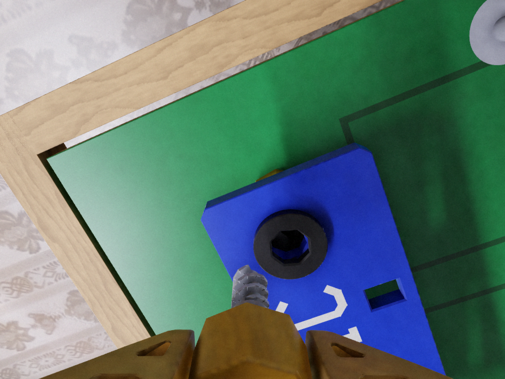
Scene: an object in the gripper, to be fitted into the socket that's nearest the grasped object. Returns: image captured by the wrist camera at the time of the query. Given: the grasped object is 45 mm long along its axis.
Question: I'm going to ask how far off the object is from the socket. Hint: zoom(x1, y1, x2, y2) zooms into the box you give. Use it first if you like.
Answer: zoom(140, 179, 340, 379)
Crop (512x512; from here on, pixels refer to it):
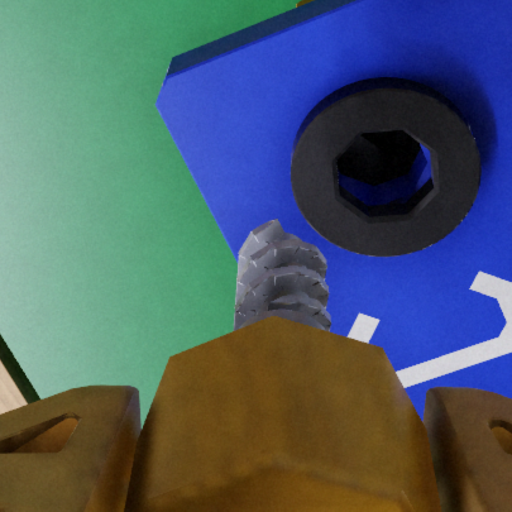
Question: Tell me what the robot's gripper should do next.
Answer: Shift the object 13 mm right and 3 mm to the near side. Then guide it straight in.
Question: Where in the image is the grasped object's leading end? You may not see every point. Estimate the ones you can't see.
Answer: (281, 252)
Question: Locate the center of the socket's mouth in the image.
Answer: (385, 176)
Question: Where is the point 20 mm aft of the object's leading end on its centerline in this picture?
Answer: (281, 369)
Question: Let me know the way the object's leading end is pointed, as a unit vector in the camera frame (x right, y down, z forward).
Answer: [0.00, -0.35, 0.94]
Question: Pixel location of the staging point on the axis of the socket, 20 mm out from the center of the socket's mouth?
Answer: (400, 267)
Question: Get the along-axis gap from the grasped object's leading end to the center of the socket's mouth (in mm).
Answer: 11
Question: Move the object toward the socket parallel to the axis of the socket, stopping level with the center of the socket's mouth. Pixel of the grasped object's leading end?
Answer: (283, 204)
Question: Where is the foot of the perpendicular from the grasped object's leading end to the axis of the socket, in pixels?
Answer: (393, 222)
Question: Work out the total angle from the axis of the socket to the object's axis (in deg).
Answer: 1
